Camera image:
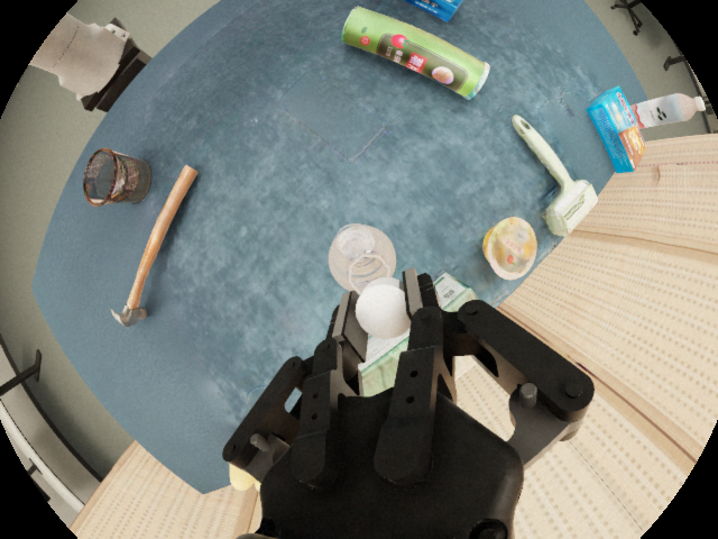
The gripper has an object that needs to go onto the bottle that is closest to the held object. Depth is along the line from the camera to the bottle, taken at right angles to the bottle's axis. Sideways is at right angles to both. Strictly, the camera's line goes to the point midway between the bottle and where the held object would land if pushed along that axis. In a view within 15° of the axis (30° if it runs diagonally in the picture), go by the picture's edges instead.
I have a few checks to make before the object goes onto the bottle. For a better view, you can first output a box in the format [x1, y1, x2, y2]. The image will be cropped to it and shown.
[310, 210, 450, 350]
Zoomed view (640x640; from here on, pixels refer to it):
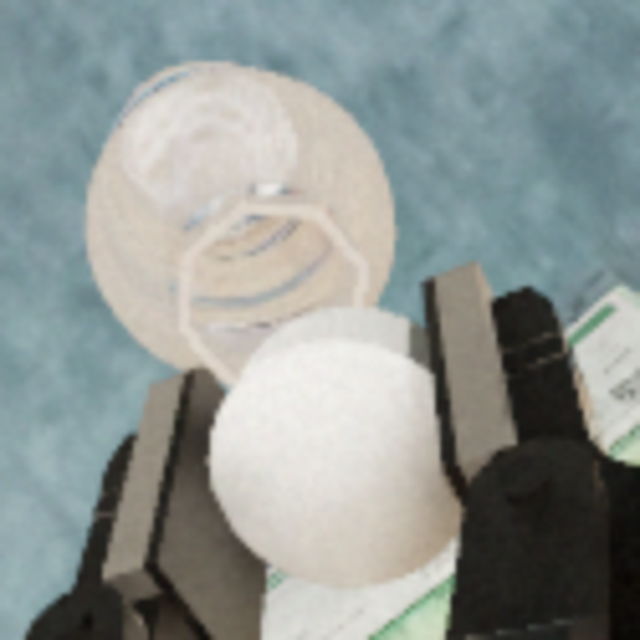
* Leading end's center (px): [355, 426]
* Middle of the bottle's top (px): [272, 297]
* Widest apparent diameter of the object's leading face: 248 px
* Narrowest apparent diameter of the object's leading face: 229 px
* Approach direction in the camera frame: [-0.05, -0.19, 0.98]
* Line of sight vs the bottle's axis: 13 deg
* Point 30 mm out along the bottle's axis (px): [300, 359]

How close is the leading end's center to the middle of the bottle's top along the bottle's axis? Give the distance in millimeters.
Hard to tell when looking along the axis: about 4 to 20 mm. A side view would settle it.
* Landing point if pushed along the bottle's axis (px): [345, 407]

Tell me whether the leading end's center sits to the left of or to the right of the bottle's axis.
Right

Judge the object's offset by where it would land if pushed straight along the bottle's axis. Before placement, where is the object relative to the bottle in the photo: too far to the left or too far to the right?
It's too far to the right.

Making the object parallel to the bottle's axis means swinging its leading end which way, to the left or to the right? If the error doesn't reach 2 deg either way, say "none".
Left

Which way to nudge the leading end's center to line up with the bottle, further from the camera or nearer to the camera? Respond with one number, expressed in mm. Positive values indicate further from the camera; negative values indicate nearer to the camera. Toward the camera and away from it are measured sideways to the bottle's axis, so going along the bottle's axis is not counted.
-17.2
